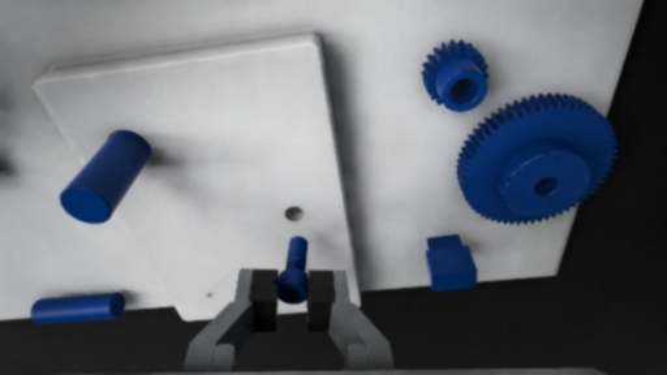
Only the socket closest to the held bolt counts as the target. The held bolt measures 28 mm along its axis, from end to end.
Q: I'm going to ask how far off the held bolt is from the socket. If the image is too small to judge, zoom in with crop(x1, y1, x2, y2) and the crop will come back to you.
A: crop(230, 160, 380, 310)
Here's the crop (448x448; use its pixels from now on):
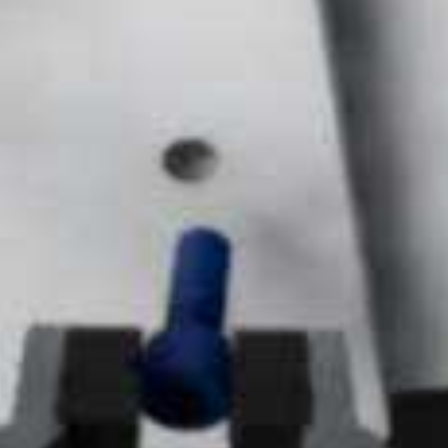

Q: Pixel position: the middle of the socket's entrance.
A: [192, 162]

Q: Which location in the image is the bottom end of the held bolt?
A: [204, 245]

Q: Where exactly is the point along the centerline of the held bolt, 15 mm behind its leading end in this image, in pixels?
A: [194, 323]

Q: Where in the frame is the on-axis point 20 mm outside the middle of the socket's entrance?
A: [180, 259]

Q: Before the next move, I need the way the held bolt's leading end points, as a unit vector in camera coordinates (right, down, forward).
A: [0.02, -0.60, 0.80]

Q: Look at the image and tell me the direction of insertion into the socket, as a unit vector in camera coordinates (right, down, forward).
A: [0.01, -0.62, 0.79]

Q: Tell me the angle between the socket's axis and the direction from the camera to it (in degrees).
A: 42

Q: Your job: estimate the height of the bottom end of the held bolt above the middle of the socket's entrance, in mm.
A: 11

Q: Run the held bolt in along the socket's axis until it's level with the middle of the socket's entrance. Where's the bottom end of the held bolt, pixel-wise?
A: [209, 192]

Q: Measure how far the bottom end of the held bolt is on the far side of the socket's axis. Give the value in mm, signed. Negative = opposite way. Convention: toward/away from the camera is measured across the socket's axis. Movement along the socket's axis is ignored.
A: +6

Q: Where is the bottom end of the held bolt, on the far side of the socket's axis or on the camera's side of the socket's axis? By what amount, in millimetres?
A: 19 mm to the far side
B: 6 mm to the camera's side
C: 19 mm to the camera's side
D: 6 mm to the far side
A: D

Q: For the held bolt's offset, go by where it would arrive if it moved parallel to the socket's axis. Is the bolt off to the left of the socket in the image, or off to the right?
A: It's off to the right.
